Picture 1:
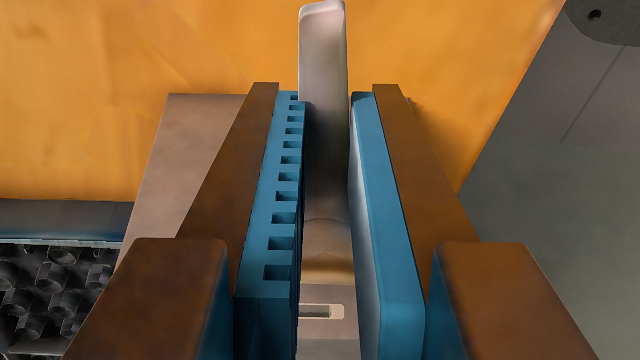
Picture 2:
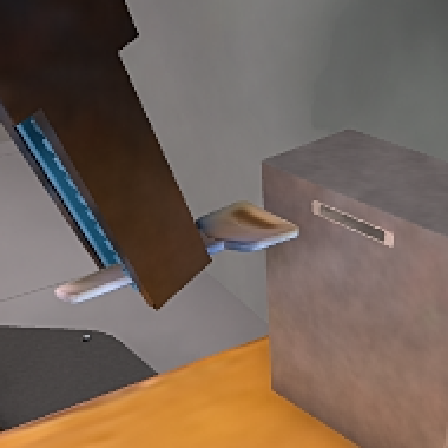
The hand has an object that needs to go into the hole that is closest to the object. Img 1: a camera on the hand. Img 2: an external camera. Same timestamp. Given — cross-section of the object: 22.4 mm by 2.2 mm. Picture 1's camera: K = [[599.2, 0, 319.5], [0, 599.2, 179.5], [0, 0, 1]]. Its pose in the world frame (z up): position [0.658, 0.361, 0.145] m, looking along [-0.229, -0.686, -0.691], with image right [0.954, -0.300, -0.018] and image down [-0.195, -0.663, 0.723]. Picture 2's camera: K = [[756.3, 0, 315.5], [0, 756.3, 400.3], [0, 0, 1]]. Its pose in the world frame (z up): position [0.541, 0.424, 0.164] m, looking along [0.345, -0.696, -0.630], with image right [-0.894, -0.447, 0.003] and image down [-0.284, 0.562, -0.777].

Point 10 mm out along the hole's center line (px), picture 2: [324, 235]
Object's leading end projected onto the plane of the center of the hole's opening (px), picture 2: [324, 193]
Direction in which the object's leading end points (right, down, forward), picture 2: [0.69, -0.42, 0.59]
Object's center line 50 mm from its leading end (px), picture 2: [101, 280]
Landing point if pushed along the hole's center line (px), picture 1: [323, 331]
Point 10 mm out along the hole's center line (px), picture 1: [276, 284]
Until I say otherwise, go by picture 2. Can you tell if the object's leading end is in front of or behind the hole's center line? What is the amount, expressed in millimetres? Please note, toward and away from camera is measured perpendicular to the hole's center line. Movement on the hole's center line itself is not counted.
Behind, 6 mm
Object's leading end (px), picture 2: [272, 215]
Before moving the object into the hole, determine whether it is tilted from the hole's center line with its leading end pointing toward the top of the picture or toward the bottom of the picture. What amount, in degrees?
Down, 1°
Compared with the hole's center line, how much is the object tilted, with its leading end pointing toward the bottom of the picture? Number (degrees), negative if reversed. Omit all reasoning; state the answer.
1
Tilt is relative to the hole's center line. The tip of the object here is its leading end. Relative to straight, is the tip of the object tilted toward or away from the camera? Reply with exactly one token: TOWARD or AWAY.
AWAY
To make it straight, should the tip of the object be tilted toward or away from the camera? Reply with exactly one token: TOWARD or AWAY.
TOWARD
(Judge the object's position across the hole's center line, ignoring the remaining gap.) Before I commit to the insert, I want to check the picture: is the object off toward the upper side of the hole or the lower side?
It's off toward the upper side in the picture.
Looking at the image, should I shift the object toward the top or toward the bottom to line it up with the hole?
Shift it toward the bottom of the image.
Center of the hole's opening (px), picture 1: [277, 310]
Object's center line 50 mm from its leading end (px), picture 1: [327, 71]
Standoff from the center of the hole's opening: 19 mm
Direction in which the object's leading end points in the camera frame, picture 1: [0.00, 0.66, 0.75]
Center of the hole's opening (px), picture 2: [351, 222]
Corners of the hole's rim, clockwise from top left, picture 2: [319, 203], [385, 231], [384, 242], [319, 214]
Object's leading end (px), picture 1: [325, 281]
